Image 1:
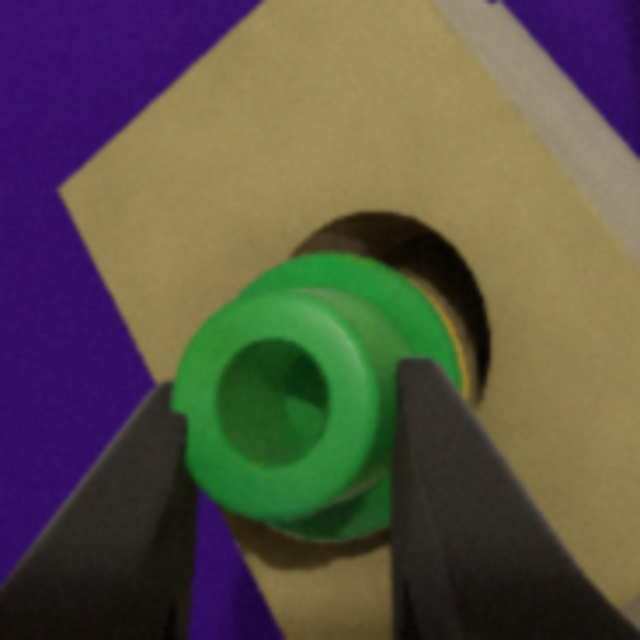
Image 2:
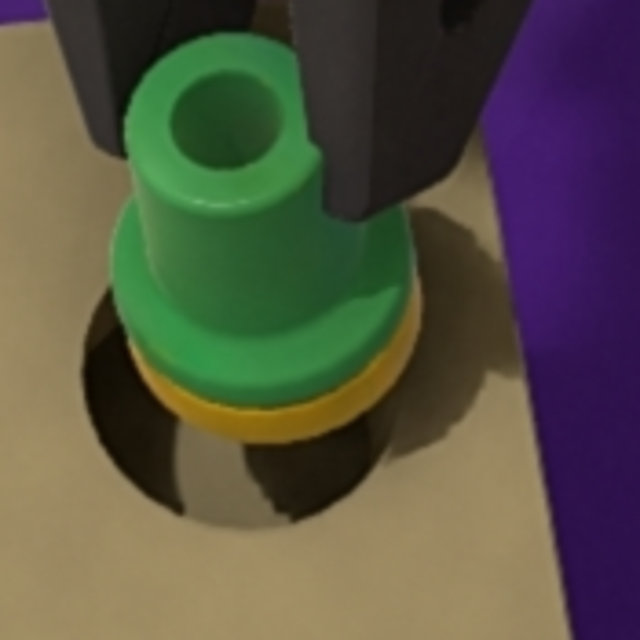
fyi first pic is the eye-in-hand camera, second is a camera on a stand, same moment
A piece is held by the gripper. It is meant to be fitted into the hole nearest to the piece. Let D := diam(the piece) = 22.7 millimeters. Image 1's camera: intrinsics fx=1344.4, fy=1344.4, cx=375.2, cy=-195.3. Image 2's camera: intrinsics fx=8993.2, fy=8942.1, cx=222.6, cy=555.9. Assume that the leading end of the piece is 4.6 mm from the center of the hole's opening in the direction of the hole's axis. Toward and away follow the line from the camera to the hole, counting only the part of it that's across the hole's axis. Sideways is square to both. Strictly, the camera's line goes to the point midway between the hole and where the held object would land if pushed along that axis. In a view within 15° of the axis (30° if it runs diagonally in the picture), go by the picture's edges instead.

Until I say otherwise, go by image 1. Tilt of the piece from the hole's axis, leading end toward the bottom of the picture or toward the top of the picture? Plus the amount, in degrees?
2 degrees up
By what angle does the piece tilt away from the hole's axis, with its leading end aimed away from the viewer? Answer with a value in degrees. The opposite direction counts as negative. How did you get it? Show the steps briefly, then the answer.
If it were straight, the piece would be seen about 26° from end-on
It's seen about 10° from end-on
Its back end leans 26 - 10 = 16° toward the viewer, so its leading end points away from the viewer
Answer: 16
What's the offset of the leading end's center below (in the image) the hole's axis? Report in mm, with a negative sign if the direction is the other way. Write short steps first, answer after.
Leading end at [347, 388], hole at [370, 343]
Gap along the axis ≈ 4.6 mm
Pushed straight in, it lands at [368, 389]
Its miss has a component of 45.6 px toward the bottom of the picture
Scale that way ≈ 11.31 px/mm
Offset = 45.6 / 11.31 = 4.0 mm
Answer: 4.0
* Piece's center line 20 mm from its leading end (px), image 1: [304, 396]
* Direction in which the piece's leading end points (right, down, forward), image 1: [0.15, 0.36, 0.92]
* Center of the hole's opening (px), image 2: [242, 375]
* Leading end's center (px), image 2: [275, 314]
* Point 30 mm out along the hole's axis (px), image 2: [289, 254]
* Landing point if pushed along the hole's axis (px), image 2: [268, 332]
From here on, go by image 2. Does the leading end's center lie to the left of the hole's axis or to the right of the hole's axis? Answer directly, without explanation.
Right
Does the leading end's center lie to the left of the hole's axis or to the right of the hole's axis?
Right
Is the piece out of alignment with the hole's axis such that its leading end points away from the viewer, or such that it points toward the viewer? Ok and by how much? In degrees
5 degrees toward
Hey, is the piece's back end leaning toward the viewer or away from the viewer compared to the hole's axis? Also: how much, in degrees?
5 degrees away
